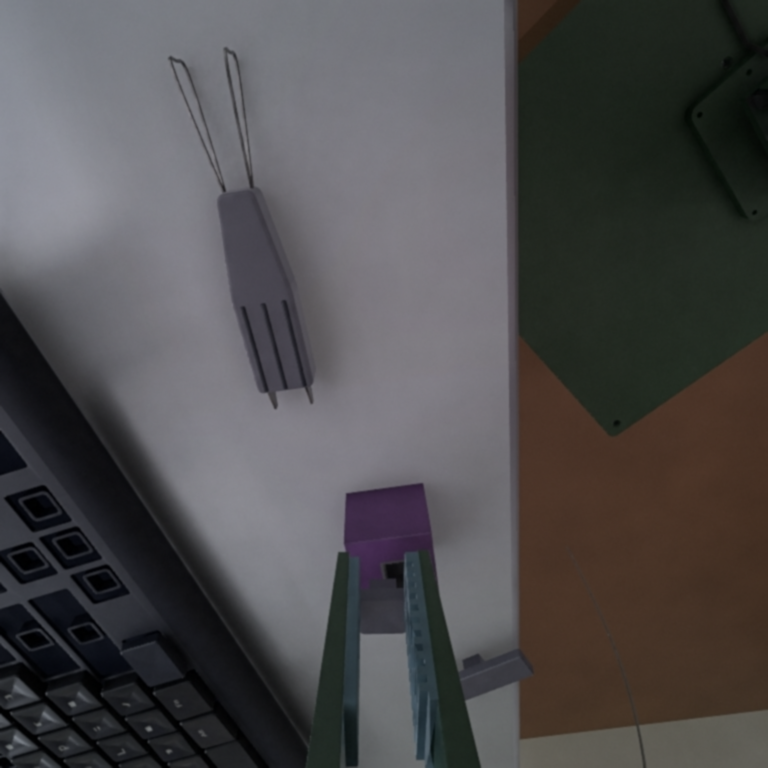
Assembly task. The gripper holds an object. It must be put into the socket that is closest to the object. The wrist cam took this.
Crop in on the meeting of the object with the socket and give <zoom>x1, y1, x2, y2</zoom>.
<zoom>320, 500, 470, 650</zoom>
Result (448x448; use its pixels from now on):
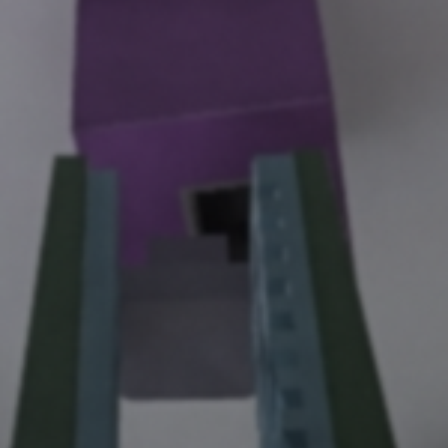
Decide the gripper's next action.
Turn the object 9 degrees counterclockwise, as seen from its tail end. Shift the object 0.0079 m right and 0.0031 m farther from the camera. Then slide it straight in.
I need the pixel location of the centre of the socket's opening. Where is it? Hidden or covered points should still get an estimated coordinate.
(253, 226)
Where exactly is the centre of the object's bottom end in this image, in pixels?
(186, 264)
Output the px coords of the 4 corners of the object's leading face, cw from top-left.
(147, 236), (226, 235), (224, 291), (147, 292)
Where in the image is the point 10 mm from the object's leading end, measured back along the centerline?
(189, 340)
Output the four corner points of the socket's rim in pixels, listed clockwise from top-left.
(188, 193), (304, 177), (316, 258), (203, 273)
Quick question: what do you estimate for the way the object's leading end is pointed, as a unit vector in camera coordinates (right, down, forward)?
[-0.03, -0.44, 0.90]
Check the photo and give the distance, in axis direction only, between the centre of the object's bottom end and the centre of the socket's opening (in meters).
0.0073
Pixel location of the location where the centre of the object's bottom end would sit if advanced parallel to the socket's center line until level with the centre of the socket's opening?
(184, 212)
